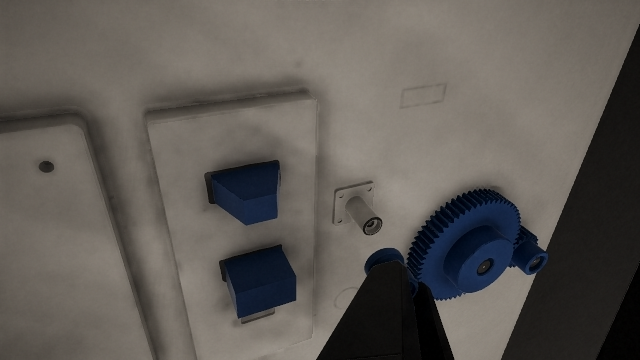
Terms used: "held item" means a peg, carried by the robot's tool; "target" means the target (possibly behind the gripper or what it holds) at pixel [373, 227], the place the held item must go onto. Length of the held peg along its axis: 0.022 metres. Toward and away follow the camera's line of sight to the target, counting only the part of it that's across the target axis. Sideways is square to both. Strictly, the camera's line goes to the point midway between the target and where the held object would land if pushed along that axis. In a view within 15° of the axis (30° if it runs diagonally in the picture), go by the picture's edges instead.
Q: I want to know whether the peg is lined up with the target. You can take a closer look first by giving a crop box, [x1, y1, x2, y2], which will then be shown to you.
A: [320, 180, 430, 290]
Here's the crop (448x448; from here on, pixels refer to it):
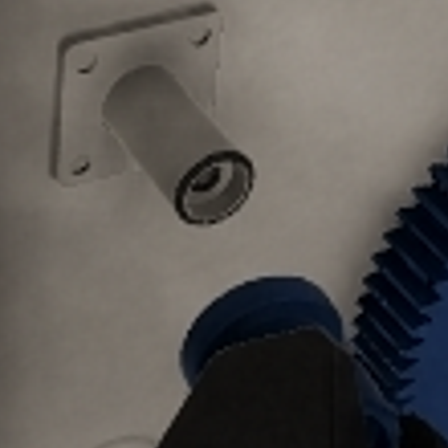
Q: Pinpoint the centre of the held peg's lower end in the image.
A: (255, 335)
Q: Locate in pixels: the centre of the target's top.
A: (217, 191)
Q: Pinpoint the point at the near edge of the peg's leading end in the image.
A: (218, 291)
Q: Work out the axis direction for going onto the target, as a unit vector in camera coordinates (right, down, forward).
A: [-0.40, -0.50, 0.77]
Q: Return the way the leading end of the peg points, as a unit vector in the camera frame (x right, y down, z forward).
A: [-0.27, -0.52, 0.81]
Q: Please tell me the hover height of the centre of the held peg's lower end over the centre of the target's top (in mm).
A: 13.7
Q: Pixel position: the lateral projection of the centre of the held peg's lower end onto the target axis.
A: (297, 284)
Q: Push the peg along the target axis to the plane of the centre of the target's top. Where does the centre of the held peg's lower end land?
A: (178, 240)
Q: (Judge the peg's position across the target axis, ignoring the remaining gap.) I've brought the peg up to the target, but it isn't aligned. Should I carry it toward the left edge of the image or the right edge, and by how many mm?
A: The right edge, 5.6 mm
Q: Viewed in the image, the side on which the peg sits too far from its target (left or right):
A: Left
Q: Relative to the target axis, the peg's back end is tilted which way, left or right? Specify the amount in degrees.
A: 7.0° left
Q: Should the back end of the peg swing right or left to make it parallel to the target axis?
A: Right
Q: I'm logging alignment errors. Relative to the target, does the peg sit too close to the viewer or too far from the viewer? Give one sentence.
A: It sits too far from the viewer.
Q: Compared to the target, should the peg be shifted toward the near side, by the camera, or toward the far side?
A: Toward the near side, 1.8 mm.
